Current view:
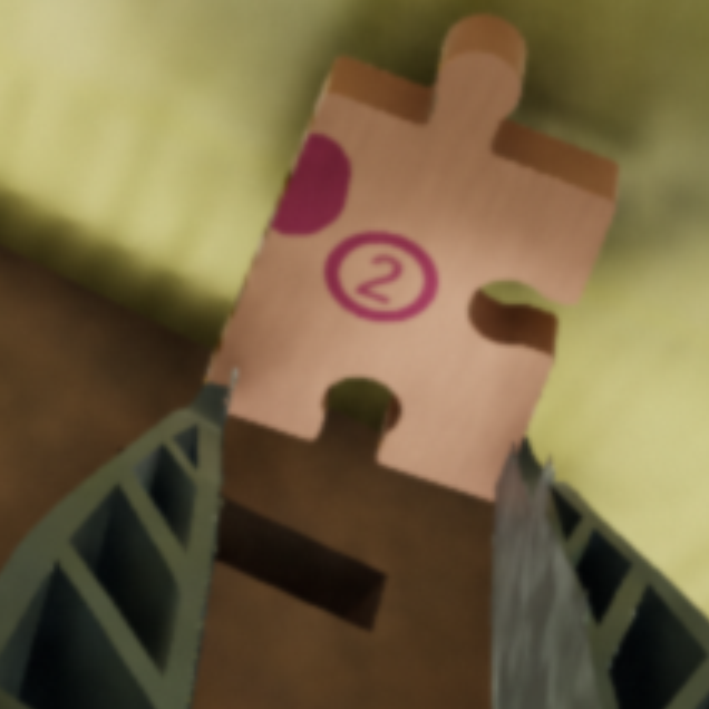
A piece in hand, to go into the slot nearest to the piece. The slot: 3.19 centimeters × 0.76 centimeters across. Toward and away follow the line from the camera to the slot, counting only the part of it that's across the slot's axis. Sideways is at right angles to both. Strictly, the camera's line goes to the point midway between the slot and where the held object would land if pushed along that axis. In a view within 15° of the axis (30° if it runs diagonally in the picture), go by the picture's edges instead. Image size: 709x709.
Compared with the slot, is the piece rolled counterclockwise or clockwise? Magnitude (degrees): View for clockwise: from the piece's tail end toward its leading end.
counterclockwise, 1 deg

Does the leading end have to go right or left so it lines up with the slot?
left

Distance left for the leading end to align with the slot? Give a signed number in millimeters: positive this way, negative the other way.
0.7

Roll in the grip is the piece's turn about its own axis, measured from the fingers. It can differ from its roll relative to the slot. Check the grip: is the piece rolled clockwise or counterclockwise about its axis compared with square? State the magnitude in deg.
clockwise, 6 deg

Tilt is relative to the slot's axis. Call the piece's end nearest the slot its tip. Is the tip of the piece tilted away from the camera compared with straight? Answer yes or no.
no

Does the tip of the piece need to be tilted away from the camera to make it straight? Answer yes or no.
yes
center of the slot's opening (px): (246, 540)
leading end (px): (353, 433)
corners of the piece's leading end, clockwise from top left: (209, 362), (501, 461), (496, 503), (197, 403)
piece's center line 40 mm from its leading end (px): (500, 120)
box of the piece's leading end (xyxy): [197, 362, 501, 503]
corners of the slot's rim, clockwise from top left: (119, 447), (387, 574), (371, 632), (96, 504)
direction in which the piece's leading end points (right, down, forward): [-0.39, 0.72, 0.57]
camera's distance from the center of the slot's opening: 23.6 cm
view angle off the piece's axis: 48 deg
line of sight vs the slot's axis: 36 deg
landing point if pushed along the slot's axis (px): (252, 544)
